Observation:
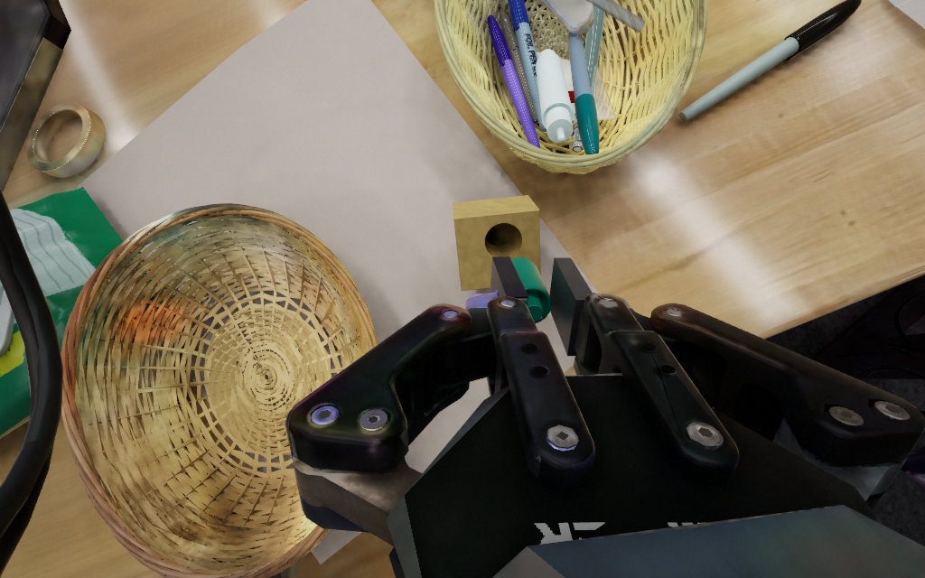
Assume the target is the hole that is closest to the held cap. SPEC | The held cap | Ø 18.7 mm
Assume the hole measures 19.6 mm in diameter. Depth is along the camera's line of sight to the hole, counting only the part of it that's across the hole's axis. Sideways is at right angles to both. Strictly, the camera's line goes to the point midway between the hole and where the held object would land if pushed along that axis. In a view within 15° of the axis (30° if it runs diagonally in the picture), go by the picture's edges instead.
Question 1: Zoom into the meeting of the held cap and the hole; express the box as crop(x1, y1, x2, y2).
crop(420, 180, 580, 340)
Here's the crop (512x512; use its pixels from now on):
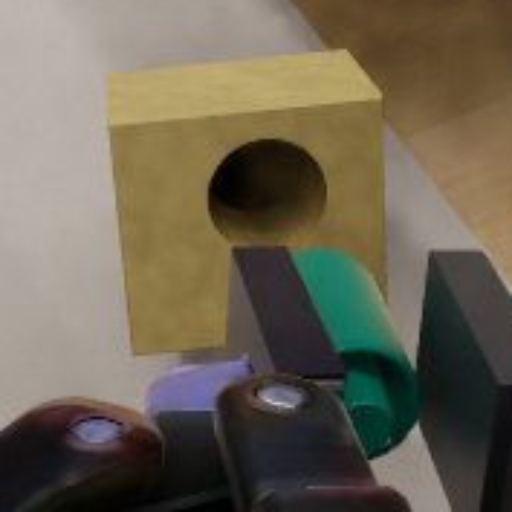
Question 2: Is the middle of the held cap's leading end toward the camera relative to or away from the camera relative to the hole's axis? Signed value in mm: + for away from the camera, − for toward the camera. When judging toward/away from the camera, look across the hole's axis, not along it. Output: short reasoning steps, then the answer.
Leading end at (314, 311), hole at (267, 197)
Gap along the axis ≈ 34.9 mm
Pushed straight in, it lands at (282, 228)
Its miss has a component of 35.2 px away from the camera
Scale that way ≈ 5.71 px/mm
Offset = 35.2 / 5.71 = 6.2 mm
Answer: 6.2
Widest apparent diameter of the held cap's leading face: 133 px
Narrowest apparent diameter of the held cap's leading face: 119 px
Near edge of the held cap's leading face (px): (292, 254)
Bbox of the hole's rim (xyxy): [207, 138, 327, 253]
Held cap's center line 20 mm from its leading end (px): (339, 371)
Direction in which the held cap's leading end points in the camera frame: [-0.04, -0.41, 0.91]
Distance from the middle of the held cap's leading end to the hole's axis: 6.2 mm
